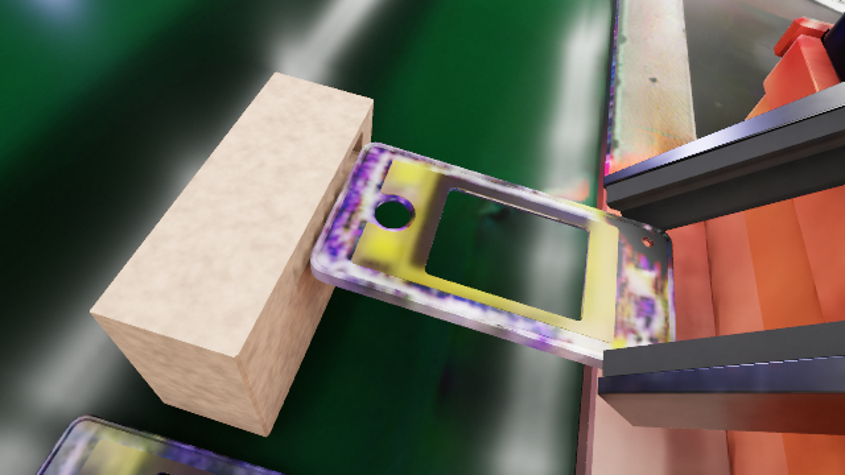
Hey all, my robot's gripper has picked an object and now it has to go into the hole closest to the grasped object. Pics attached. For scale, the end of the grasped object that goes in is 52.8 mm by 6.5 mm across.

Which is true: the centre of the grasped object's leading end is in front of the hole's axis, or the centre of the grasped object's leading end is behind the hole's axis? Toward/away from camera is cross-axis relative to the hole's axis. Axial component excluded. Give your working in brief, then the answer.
Leading end at (338, 201), hole at (331, 202)
Gap along the axis ≈ 2.9 mm
Pushed straight in, it lands at (329, 199)
Its miss has a component of 3.2 px toward the viewer
Scale that way ≈ 0.81 px/mm
Offset = 3.2 / 0.81 = 4.0 mm
Answer: In front
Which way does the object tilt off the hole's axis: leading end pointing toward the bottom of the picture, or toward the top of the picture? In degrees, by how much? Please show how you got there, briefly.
Leading end at (338, 201)
50 mm back along its center line: (495, 250)
If it were straight, that would be at (496, 248)
The difference has a component of 2.3 px toward the bottom of the picture
At about 3.32 px/mm, that's 2.3 / 3.32 = 0.7 mm
Its tail end leans asin(0.7 / 50) = 1° that way, so its leading end points toward the top of the picture
Answer: 1 degree up
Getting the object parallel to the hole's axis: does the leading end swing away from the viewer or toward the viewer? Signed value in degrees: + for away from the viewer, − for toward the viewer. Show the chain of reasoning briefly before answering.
If it were straight, the object would be seen about 77° from end-on
It's seen about 78° from end-on
Its tail end leans 78 - 77 = 1° away from the viewer, so its leading end points toward the viewer
Answer: 1
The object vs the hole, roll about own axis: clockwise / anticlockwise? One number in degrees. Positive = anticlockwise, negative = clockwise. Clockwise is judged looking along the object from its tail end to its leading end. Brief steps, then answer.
Across its leading end, its midline runs from (306, 267) to (364, 147)
Matched to the hole, that would run from (306, 266) to (364, 148)
So it's rolled about 2° anticlockwise
Answer: 2
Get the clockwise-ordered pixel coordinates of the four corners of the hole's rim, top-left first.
(362, 130), (361, 155), (295, 287), (292, 264)
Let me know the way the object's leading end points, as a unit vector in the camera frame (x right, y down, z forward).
[-0.96, -0.29, 0.03]
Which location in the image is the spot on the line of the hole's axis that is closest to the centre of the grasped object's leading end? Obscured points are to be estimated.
(340, 204)
